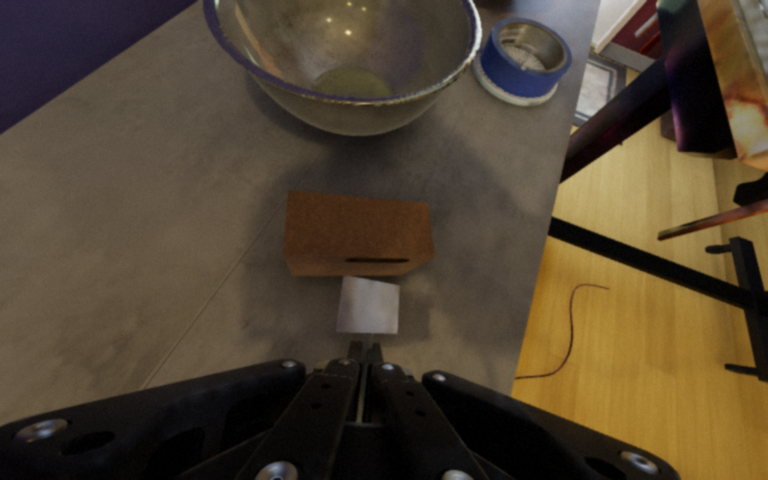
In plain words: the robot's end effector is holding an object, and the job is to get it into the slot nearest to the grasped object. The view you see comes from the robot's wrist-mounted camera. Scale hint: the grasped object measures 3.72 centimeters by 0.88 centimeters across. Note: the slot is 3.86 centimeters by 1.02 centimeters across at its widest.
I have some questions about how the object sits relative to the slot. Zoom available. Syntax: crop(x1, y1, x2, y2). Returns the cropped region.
crop(250, 220, 470, 440)
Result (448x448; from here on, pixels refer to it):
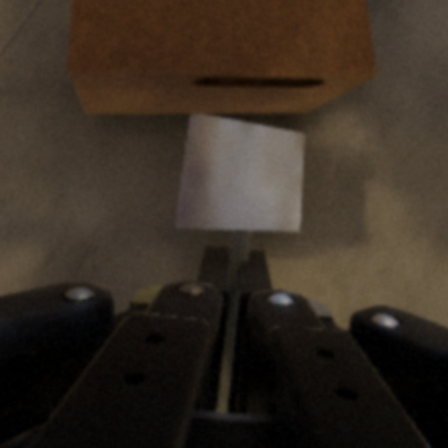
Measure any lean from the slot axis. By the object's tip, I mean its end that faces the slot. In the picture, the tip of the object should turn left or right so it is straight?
left
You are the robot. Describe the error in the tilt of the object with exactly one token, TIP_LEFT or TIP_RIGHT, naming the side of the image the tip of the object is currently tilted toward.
TIP_RIGHT
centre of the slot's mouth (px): [260, 82]
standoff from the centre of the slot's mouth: 12.0 mm
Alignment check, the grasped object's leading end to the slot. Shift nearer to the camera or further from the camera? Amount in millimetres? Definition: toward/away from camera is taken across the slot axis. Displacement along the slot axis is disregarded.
Can't tell exactly from this view: probably between 1.0 mm nearer and 9.0 mm further. I'd look again from closer, or from another side.
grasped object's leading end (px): [251, 125]
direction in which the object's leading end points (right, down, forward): [0.07, -0.95, 0.31]
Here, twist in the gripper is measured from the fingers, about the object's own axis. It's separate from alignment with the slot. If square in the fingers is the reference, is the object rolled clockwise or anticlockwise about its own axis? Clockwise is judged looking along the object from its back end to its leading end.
clockwise
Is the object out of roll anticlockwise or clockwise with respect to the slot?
clockwise
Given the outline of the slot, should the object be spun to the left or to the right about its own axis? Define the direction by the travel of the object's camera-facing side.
left
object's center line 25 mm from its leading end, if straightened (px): [255, 223]
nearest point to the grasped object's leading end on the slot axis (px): [262, 125]
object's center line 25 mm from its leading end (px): [242, 223]
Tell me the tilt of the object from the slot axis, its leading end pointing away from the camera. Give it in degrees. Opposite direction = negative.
0
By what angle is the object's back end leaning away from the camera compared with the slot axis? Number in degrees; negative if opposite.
0
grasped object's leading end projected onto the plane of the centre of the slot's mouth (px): [249, 83]
